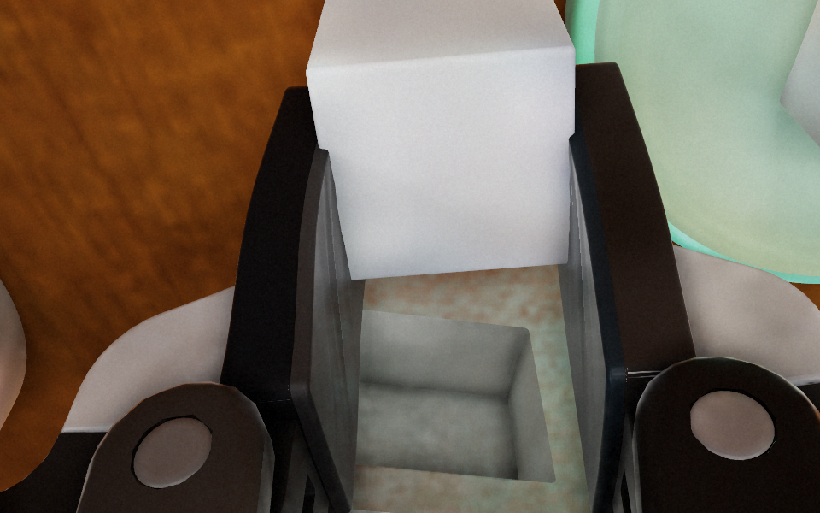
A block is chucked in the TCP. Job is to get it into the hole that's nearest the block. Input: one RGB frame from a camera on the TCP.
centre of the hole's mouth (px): [441, 387]
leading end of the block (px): [452, 209]
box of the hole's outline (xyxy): [329, 307, 556, 483]
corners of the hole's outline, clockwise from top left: [345, 307], [528, 328], [556, 483], [329, 462]
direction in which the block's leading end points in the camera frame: [0.09, 0.85, 0.52]
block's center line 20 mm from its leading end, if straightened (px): [486, 51]
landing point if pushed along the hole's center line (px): [423, 346]
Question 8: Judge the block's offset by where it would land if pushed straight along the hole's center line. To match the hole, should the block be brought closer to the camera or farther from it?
Closer
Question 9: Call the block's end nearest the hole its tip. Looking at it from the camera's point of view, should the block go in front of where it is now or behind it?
front
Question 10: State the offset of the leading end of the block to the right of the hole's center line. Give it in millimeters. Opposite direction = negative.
-3
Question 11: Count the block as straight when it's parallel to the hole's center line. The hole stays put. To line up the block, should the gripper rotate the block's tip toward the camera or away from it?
Rotate the tip 2° toward the camera.
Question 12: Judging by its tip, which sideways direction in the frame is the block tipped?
Right
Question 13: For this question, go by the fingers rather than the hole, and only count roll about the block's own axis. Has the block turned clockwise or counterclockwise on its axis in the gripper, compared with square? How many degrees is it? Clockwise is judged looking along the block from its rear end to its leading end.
counterclockwise, 2°
